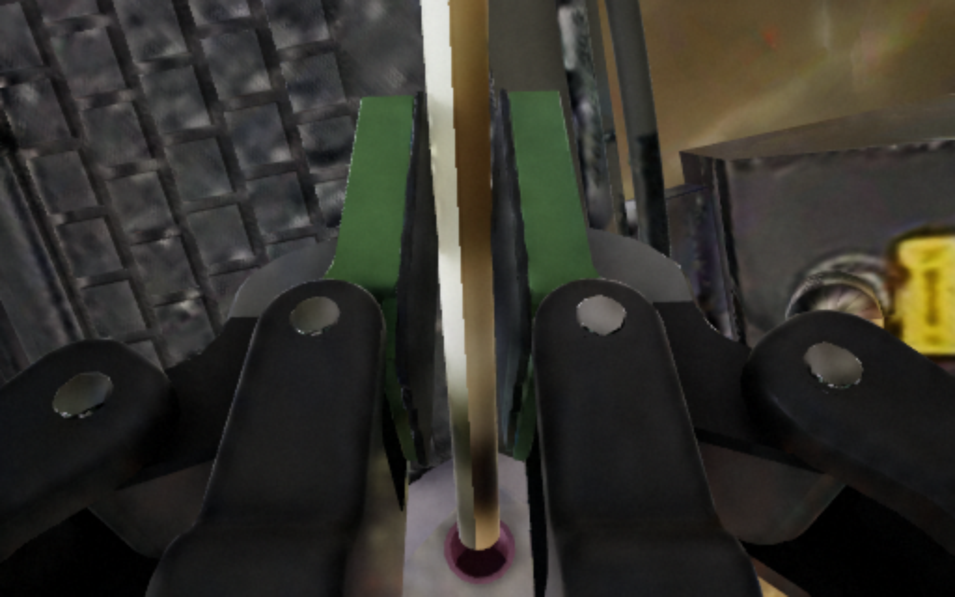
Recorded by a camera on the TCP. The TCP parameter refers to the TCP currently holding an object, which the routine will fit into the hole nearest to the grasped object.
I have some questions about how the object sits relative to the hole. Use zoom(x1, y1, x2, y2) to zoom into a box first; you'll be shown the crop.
zoom(340, 397, 540, 597)
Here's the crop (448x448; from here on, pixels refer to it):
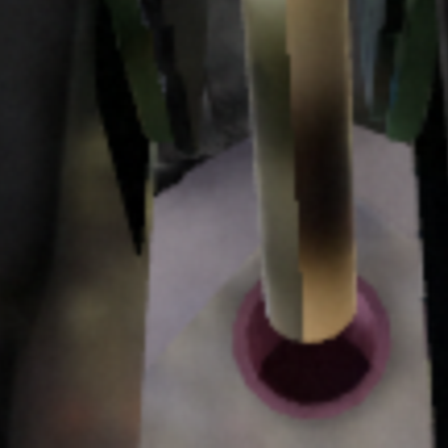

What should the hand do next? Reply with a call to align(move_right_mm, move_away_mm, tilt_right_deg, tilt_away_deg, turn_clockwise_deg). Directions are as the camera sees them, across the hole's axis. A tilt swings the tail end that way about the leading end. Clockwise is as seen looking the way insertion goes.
align(-0.2, 0.0, -1, -17, 0)
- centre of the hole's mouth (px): (311, 336)
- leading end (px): (310, 303)
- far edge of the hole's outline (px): (307, 271)
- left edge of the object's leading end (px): (264, 306)
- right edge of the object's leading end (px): (357, 300)
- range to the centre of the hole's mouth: 15.0 cm
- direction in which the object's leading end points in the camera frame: [0.03, 0.87, 0.50]
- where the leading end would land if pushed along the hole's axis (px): (313, 335)
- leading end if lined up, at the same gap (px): (309, 304)
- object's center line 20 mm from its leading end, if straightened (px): (303, 207)
